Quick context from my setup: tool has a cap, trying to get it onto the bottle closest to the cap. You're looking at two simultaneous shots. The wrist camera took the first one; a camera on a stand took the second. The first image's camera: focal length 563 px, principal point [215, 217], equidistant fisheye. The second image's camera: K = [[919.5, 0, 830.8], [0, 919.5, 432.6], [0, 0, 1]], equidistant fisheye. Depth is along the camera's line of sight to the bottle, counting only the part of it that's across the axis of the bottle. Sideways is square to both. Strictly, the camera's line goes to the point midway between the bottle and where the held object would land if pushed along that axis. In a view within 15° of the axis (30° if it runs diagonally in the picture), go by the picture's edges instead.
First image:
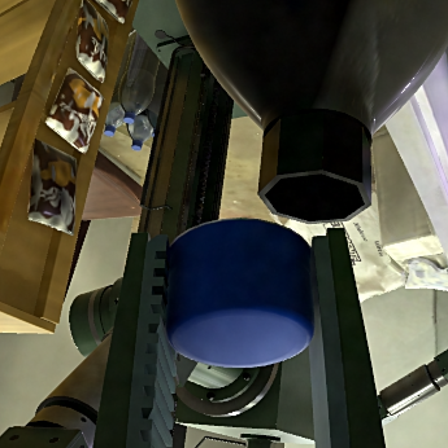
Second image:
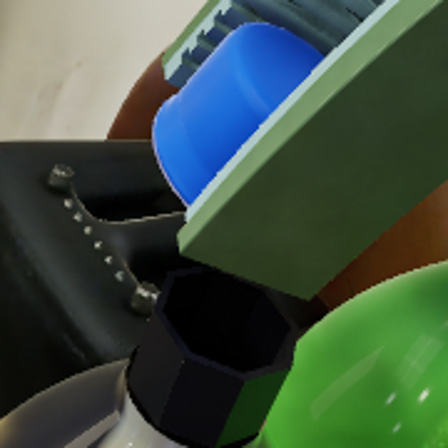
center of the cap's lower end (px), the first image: [239, 263]
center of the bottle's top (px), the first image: [315, 199]
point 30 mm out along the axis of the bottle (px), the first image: [307, 332]
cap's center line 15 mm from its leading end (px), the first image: [239, 326]
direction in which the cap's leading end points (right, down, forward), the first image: [0.01, -0.79, 0.62]
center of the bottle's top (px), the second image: [228, 318]
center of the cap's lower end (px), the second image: [234, 173]
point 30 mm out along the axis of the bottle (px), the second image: [309, 158]
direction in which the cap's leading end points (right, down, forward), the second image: [-0.82, 0.54, 0.20]
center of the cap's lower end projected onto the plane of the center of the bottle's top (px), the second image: [198, 250]
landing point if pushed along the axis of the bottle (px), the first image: [246, 199]

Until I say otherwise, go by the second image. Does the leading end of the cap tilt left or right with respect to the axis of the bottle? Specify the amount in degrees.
left, 13.7°

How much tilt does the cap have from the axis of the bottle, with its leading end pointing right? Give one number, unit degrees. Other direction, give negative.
-13.7

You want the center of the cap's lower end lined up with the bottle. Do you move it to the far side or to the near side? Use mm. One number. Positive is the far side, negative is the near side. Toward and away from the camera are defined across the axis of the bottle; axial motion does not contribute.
-12

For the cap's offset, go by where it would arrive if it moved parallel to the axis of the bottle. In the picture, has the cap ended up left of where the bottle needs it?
Yes

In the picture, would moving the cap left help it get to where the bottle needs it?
No

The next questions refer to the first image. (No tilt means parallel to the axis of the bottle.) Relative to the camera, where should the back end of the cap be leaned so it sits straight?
Away from the camera

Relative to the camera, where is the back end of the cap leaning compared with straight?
Toward the camera

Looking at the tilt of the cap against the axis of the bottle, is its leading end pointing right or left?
left
